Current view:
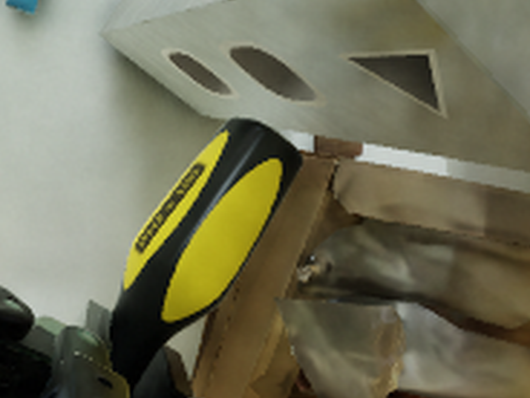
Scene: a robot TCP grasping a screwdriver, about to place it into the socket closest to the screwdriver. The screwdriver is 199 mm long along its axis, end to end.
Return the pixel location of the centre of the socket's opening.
(271, 74)

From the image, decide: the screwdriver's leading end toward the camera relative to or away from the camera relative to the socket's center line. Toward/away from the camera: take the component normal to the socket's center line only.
toward

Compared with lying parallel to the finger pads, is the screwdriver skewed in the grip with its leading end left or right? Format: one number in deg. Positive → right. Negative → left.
2

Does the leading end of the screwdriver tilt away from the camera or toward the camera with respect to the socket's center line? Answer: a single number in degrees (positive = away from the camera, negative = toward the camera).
0

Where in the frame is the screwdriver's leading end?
(270, 132)

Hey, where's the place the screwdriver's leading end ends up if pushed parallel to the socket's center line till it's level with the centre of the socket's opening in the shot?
(307, 79)

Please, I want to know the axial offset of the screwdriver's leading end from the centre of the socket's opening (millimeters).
17 mm

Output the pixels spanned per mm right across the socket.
3.3

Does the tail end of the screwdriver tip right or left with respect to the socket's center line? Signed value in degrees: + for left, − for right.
-1
